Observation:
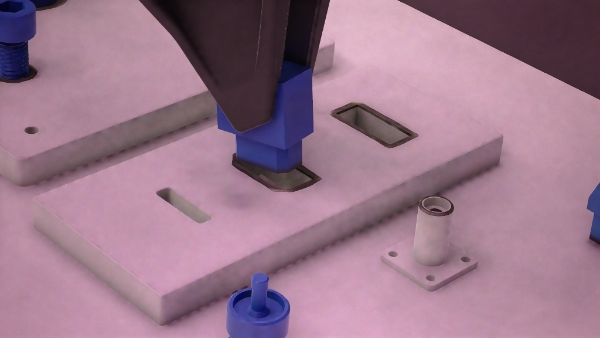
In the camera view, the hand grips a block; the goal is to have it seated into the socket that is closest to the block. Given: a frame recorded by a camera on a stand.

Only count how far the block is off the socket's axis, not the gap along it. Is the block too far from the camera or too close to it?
Too far from the camera, by 1 mm.

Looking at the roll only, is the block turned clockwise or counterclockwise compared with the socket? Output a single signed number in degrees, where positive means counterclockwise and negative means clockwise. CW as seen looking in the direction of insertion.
+11

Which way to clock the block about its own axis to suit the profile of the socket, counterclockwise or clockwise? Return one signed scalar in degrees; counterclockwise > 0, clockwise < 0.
-11

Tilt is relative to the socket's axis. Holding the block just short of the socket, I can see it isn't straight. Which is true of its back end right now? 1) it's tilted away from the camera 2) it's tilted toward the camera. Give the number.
1

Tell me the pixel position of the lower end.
[266, 161]

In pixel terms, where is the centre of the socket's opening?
[272, 168]

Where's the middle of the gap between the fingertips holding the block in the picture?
[275, 114]

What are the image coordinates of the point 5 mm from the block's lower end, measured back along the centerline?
[266, 143]

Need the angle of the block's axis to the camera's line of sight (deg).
63 degrees

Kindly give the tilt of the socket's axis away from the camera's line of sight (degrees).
58 degrees

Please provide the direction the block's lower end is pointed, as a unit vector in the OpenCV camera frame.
[0.02, 0.89, 0.46]

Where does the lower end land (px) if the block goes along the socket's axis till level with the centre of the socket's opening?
[266, 166]
